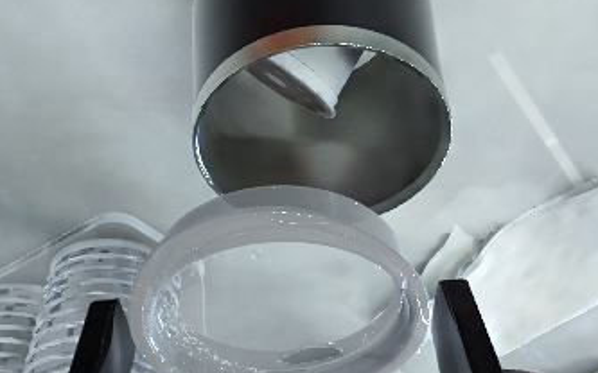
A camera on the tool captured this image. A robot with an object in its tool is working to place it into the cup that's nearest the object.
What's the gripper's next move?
Tilt the object's rear end 8.3 degrees further from the camera, pivoting on its leading end. Shift the object 13.7 mm to the right and 16.1 mm nearer to the camera. Then push it straight in.
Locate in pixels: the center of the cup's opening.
(322, 149)
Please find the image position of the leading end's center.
(281, 280)
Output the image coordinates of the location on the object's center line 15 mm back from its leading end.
(282, 323)
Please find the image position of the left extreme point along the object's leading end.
(155, 287)
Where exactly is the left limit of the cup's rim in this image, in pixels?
(198, 155)
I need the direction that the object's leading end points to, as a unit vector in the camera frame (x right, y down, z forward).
[-0.04, -0.64, 0.77]
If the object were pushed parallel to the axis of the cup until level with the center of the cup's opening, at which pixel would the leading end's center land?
(280, 186)
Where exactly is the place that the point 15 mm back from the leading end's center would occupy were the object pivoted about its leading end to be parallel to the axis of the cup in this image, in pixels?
(282, 328)
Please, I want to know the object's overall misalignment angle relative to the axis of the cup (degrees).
8.3
